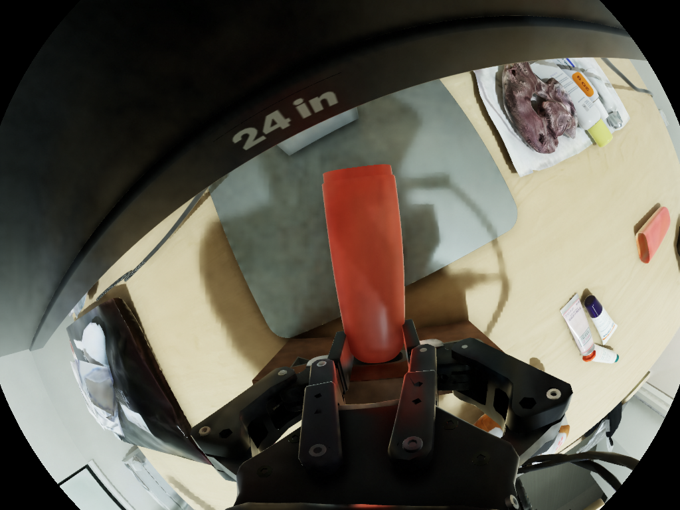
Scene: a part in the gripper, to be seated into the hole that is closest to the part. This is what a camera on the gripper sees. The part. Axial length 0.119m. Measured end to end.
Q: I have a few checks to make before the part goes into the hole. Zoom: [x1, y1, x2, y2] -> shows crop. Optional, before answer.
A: [240, 130, 540, 430]
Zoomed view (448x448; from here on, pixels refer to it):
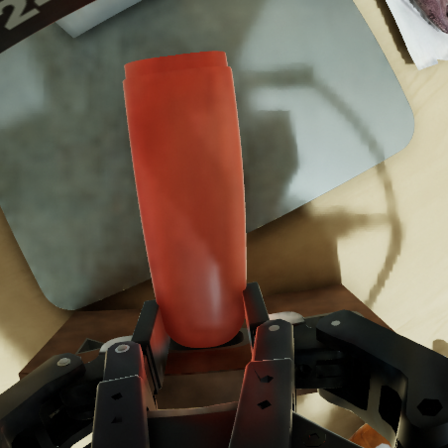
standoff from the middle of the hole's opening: 2 mm
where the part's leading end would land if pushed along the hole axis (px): (206, 348)
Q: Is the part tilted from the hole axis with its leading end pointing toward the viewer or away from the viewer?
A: away
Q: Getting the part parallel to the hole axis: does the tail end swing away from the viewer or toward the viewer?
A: away
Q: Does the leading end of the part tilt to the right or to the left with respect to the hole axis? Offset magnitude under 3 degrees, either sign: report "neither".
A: neither
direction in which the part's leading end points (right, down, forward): [0.12, 0.99, 0.09]
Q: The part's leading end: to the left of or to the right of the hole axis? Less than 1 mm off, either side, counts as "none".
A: none
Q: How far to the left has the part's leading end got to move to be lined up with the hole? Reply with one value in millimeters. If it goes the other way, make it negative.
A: 0
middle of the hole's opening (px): (204, 340)
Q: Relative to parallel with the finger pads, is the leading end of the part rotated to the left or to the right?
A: left
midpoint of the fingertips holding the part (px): (204, 311)
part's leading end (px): (205, 343)
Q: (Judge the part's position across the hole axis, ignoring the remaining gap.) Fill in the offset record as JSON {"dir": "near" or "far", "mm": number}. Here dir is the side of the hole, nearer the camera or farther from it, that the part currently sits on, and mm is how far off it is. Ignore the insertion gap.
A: {"dir": "near", "mm": 9}
